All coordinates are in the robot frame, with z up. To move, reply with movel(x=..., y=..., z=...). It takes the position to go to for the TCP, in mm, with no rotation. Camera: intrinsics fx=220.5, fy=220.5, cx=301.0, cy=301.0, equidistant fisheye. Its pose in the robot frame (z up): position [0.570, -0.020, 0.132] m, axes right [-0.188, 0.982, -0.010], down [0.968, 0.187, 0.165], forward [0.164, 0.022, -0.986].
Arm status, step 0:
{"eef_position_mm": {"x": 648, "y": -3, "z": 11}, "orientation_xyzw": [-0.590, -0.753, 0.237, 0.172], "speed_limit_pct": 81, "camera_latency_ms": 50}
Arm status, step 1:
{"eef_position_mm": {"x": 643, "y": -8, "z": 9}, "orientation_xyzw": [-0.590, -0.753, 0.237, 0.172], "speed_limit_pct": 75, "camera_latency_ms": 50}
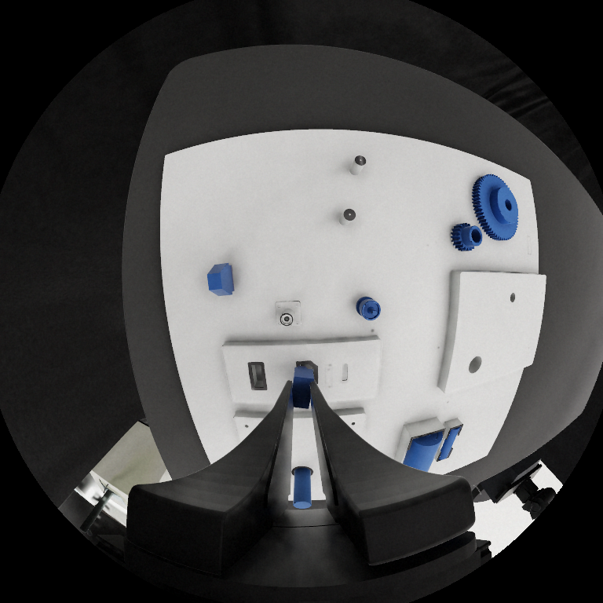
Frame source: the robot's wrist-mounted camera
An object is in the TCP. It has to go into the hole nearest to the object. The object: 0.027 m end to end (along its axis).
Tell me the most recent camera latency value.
50 ms

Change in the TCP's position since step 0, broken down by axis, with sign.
{"x": -5, "y": -5, "z": -2}

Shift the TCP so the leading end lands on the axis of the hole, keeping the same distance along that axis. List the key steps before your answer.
Now at {"x": 643, "y": -8, "z": 9}
Move by {"x": -1, "y": 4, "z": 0}
x: 643 - 1 = 642
y: -8 + 4 = -4
z: 9 + 0 = 9
=> movel(x=642, y=-4, z=9)

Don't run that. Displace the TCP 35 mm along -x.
movel(x=608, y=-8, z=9)
